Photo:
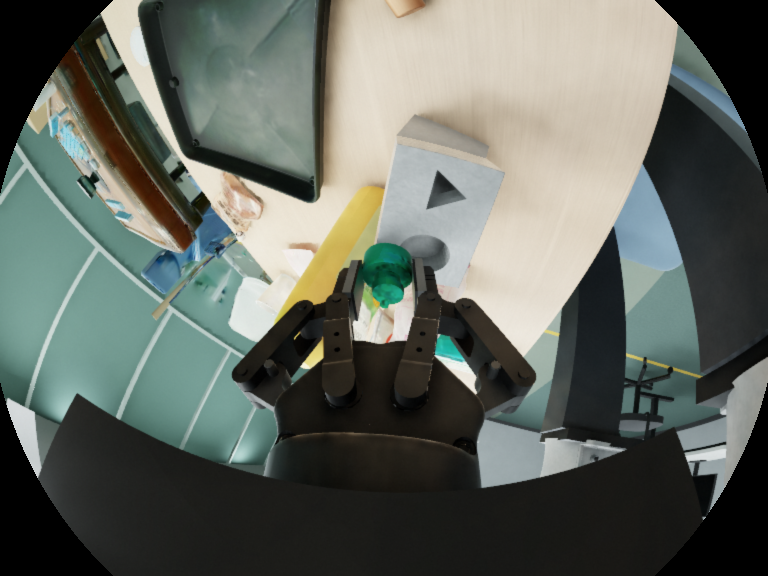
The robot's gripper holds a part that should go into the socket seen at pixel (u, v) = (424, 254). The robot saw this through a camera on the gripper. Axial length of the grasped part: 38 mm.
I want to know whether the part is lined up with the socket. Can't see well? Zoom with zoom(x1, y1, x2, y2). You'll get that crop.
zoom(290, 110, 530, 350)
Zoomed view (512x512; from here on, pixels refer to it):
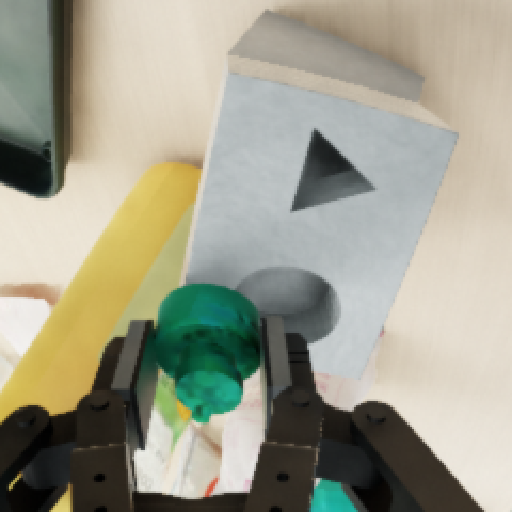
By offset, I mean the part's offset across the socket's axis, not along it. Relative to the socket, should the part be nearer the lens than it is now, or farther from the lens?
Farther
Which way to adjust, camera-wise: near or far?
Far.
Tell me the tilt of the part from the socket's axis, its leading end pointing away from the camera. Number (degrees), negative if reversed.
-3
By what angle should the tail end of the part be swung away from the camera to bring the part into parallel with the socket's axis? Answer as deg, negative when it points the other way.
-3
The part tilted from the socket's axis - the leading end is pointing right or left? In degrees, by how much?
0°
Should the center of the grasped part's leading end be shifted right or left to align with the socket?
right
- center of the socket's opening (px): [286, 308]
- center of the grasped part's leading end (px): [209, 319]
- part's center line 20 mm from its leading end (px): [209, 357]
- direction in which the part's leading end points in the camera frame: [0.02, -0.67, 0.74]
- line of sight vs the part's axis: 37°
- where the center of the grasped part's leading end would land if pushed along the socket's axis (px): [209, 306]
